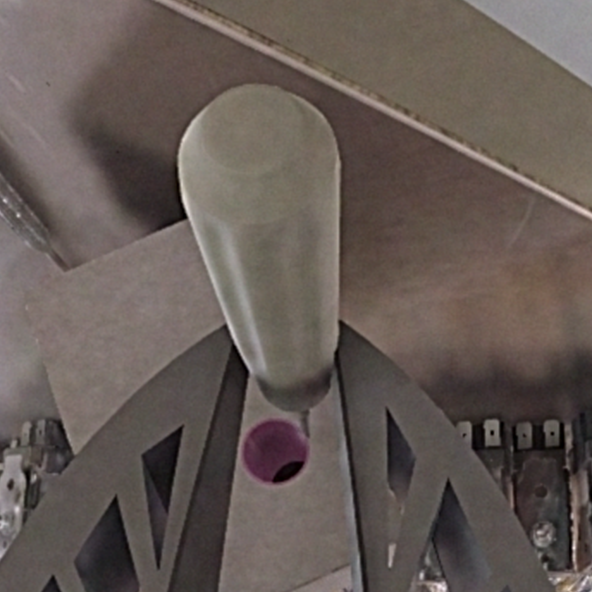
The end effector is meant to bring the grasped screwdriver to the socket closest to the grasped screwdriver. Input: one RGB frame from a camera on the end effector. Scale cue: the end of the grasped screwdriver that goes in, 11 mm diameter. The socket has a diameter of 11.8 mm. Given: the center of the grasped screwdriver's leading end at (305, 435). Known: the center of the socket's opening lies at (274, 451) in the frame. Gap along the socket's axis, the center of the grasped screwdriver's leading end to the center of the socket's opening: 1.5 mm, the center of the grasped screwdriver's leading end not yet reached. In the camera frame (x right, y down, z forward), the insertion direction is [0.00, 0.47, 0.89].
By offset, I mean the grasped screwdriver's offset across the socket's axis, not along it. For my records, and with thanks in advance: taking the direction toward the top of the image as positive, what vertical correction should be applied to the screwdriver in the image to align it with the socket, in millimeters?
-2.8 mm
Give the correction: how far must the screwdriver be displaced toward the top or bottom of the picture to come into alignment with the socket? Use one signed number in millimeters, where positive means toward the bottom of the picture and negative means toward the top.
+2.8 mm
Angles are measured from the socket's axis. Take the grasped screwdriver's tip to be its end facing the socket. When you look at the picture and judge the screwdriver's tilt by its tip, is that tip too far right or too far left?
The tip is too far left.
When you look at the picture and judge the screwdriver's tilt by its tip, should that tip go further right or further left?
The tip should go further right.
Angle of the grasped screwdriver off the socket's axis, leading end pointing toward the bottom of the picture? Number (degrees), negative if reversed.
+1
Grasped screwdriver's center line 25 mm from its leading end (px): (299, 398)
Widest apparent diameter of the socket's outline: 64 px
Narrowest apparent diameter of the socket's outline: 62 px
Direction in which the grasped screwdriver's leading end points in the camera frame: [-0.05, 0.48, 0.88]
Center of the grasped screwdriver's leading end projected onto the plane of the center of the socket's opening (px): (306, 437)
